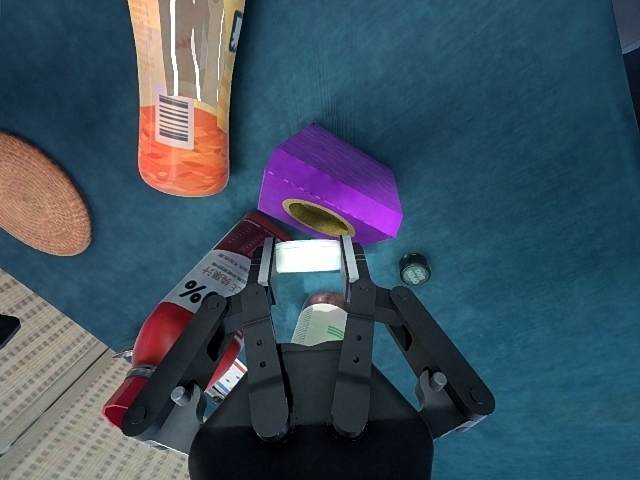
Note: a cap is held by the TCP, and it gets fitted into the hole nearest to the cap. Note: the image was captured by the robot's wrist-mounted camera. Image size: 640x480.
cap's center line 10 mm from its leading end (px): [308, 259]
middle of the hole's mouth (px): [318, 220]
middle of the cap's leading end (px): [308, 243]
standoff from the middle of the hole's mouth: 16.7 mm
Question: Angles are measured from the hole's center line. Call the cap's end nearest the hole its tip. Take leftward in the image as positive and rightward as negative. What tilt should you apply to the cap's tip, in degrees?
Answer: -26°
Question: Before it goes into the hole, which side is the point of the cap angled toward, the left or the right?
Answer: It's angled toward the left.
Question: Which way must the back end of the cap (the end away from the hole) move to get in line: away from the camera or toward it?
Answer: Toward it
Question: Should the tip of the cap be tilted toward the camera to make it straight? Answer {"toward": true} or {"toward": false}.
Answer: {"toward": false}
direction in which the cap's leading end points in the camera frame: [-0.05, -0.99, 0.11]
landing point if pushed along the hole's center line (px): [318, 220]
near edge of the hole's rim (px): [322, 209]
